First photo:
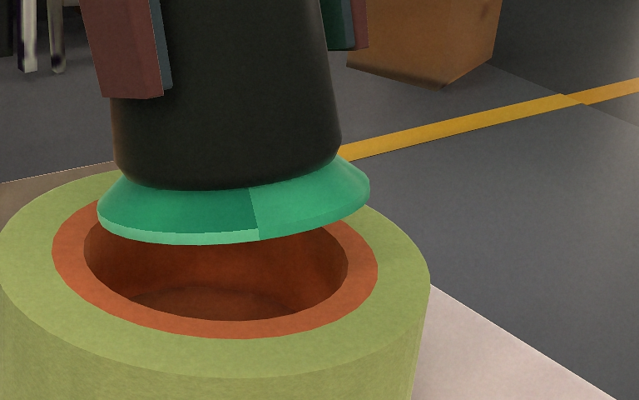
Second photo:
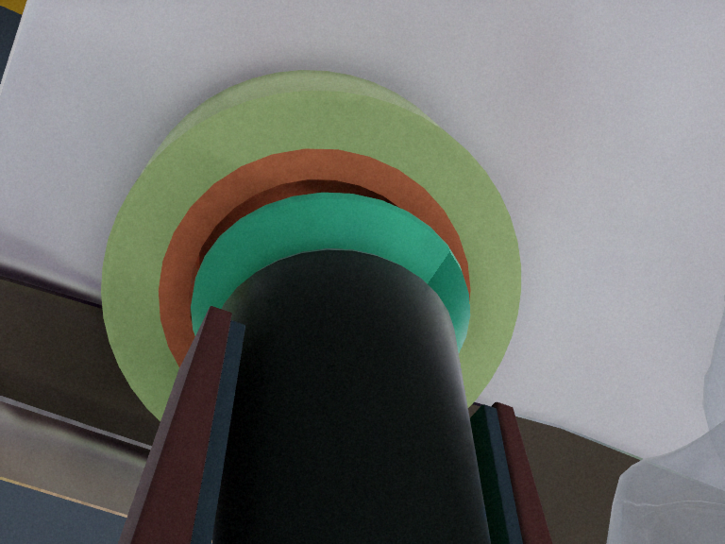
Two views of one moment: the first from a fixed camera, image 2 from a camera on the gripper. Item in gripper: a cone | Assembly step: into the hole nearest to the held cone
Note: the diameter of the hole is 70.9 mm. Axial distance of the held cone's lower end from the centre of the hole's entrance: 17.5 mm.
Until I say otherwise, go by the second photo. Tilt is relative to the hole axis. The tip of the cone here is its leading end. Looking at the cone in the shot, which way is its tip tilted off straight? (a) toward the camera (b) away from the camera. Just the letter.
a

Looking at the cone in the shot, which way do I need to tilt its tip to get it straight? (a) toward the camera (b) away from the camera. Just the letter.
b

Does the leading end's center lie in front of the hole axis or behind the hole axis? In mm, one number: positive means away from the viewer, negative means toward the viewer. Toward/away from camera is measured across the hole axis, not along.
-4.5

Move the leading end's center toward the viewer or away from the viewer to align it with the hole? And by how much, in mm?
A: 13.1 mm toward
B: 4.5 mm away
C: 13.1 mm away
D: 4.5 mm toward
B

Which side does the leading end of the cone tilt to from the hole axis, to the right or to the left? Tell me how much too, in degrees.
right, 5.6°

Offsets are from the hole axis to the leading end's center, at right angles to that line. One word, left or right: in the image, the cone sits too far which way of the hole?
right

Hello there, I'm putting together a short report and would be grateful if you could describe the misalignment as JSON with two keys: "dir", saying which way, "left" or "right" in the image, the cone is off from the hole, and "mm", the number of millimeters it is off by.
{"dir": "right", "mm": 3.0}
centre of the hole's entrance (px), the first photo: (217, 251)
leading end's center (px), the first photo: (234, 201)
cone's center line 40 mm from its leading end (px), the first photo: (219, 47)
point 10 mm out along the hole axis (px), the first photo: (220, 218)
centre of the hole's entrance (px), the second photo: (318, 304)
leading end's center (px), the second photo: (331, 314)
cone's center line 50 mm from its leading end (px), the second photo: (334, 472)
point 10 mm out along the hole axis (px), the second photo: (320, 320)
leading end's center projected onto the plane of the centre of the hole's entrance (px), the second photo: (326, 288)
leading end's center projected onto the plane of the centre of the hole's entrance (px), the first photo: (229, 260)
